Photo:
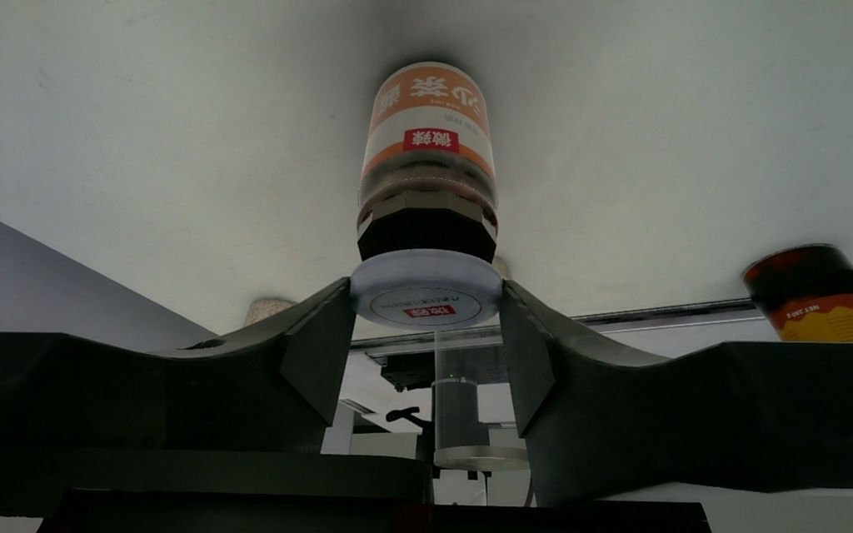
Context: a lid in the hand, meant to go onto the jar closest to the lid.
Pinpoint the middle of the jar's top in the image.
(426, 255)
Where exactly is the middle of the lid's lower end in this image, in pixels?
(426, 284)
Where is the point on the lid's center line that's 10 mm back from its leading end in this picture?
(425, 307)
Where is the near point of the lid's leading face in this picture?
(427, 248)
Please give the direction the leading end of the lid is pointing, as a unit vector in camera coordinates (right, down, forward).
[0.01, -0.90, 0.44]
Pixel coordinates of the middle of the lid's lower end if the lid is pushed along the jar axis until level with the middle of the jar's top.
(426, 270)
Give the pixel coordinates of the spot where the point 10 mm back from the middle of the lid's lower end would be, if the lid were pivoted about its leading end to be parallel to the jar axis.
(425, 305)
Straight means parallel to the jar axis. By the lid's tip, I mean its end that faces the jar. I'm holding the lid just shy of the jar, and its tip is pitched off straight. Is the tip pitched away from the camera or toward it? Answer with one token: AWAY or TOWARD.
TOWARD
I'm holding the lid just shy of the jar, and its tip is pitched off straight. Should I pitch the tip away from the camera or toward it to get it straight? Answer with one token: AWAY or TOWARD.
AWAY
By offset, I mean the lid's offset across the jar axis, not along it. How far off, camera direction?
12 mm too far from the camera.
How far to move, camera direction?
12 mm toward the camera.
